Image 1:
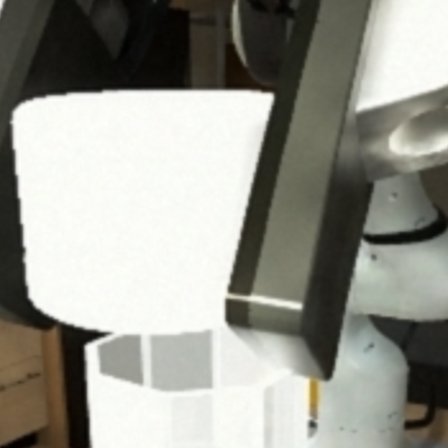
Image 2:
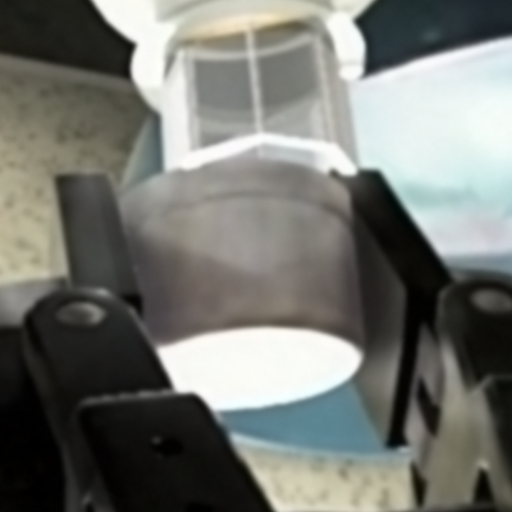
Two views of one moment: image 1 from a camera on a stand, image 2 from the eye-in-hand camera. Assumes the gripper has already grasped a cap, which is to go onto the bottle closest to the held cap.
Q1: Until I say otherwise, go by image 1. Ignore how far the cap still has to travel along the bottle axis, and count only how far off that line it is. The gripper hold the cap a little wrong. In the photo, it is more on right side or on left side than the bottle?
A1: Left side
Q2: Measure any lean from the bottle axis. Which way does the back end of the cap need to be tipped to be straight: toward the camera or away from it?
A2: The back end needs to be tipped away from the camera.
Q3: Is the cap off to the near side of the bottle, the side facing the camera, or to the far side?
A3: far
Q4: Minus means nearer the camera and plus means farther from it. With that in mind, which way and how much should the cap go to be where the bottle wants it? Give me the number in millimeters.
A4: -6.5 mm
